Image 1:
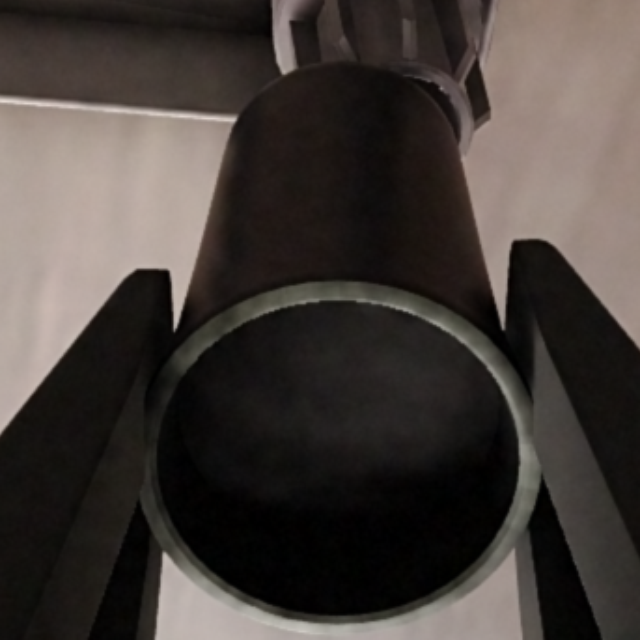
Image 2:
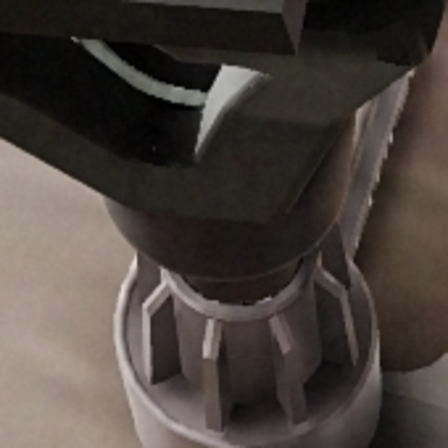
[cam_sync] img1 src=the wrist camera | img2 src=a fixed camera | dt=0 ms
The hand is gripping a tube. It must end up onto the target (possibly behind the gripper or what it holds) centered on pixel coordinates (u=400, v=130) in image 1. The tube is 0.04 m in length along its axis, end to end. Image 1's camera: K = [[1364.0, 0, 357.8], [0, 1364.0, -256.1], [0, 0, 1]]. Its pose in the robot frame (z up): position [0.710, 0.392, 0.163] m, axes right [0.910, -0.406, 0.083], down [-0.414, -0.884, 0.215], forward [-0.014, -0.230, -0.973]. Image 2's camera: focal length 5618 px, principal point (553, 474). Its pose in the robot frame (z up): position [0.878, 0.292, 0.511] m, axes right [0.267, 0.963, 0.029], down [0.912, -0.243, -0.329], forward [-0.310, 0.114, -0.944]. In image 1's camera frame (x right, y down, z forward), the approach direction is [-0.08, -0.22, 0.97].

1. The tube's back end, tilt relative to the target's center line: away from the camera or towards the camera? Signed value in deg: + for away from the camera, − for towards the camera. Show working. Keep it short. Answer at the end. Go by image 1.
Leading end at (342, 163)
30 mm back along its center line: (339, 368)
If it were straight, that would be at (371, 369)
The difference has a component of 7.0 px towards the camera
At about 11.68 px/mm, that's 7.0 / 11.68 = 0.6 mm
Its back end leans asin(0.6 / 30) = 1° that way, so its leading end points away from the camera
Answer: -1

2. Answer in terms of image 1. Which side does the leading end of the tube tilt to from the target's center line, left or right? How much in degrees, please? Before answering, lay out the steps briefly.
Leading end at (342, 163)
30 mm back along its center line: (339, 368)
If it were straight, that would be at (371, 369)
The difference has a component of 30.7 px left
At about 13.44 px/mm, that's 30.7 / 13.44 = 2.3 mm
Its back end leans asin(2.3 / 30) = 4° that way, so its leading end points right
Answer: right, 4 deg

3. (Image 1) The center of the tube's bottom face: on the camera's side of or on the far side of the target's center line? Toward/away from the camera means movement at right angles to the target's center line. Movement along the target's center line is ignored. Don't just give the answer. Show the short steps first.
Image 1: leading end at (342, 163), target at (400, 130)
Image 2: leading end at (223, 175), target at (239, 243)
Let g be the gap along the axis, d the offset away from image 1's camera, and s the offset to the right in image 1
s ≈ -6.1 mm
In image 1 it looks 1.7 mm out along the axis: 0.48 g + 0.87 d + 0.04 s = 1.7
In image 2 it looks -1.0 mm across the axis (right is positive): -1.0 d - 0.06 s = -1.0
Solving: g = 1.6 mm, d = 1.4 mm
Answer: far side

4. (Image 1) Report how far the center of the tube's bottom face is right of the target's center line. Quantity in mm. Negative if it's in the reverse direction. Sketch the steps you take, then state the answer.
Leading end at (342, 163), target at (400, 130)
Gap along the axis ≈ 1.4 mm
Pushed straight on, it lands at (341, 155)
Its miss has a component of 62.6 px left
Scale that way ≈ 10.31 px/mm
Offset = 62.6 / 10.31 = 6.1 mm
Answer: -6.1
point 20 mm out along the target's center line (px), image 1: (427, 249)
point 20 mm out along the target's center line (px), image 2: (234, 158)
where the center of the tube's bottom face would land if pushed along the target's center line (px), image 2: (224, 181)

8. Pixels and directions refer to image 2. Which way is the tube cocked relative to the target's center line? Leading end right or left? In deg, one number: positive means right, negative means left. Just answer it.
-1
